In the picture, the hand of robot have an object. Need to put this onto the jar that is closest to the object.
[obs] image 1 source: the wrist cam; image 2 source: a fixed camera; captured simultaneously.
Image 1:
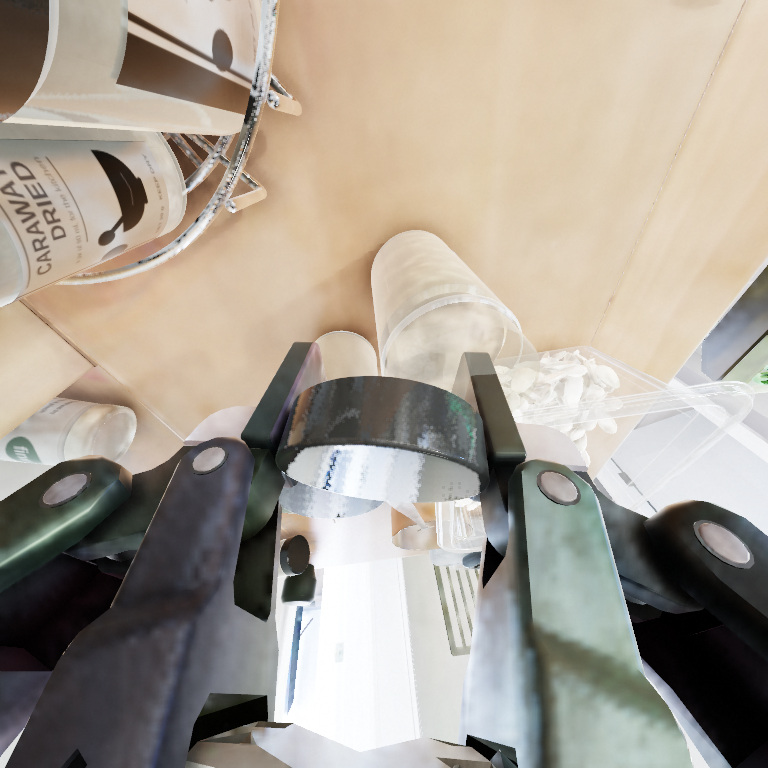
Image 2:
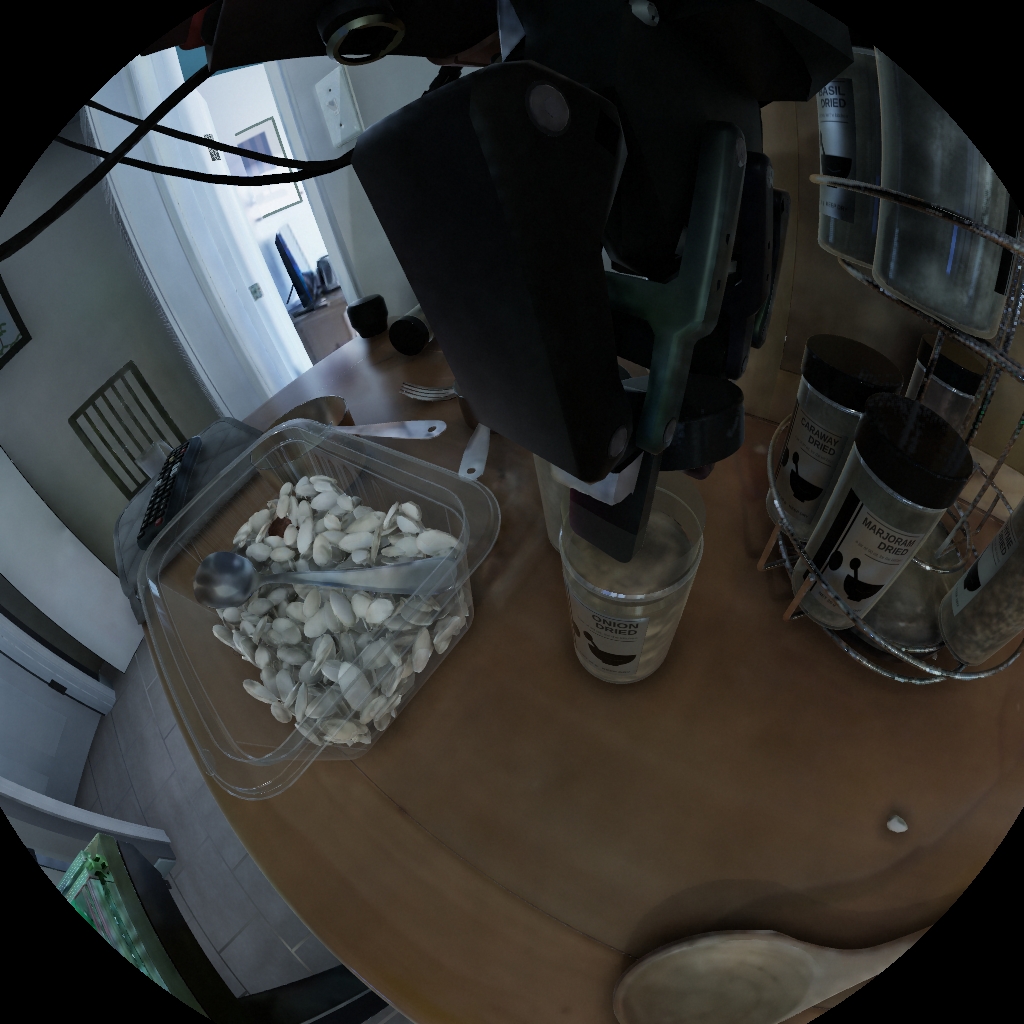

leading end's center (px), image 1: (385, 429)
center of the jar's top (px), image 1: (463, 392)
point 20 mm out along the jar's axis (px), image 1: (492, 458)
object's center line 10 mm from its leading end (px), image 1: (381, 470)
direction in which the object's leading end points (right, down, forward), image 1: [0.10, -0.83, 0.56]
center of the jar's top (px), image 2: (633, 506)
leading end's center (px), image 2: (666, 435)
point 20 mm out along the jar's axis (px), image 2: (636, 447)
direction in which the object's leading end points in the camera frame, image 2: [0.23, 0.84, 0.49]
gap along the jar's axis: 9 mm
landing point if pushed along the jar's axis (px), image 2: (664, 458)
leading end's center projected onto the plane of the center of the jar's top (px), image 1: (383, 402)
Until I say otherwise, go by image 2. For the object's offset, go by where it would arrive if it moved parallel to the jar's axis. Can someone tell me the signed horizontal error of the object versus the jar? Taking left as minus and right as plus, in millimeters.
+8 mm
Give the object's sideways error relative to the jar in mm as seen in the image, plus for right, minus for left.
+8 mm
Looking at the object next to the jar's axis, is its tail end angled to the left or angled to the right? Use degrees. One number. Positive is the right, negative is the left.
-8
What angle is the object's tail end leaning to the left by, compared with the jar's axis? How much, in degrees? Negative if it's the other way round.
+8
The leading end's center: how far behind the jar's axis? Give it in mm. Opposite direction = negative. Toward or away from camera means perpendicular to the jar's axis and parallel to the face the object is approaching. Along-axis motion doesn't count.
+20
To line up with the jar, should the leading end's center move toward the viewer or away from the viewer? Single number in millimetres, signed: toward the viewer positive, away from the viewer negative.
+20
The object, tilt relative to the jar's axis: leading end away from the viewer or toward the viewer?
toward
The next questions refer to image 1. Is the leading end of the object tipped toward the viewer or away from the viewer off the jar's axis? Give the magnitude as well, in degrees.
toward, 11 degrees
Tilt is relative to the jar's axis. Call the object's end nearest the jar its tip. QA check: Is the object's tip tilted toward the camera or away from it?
The tip is tilted 11° toward the camera.
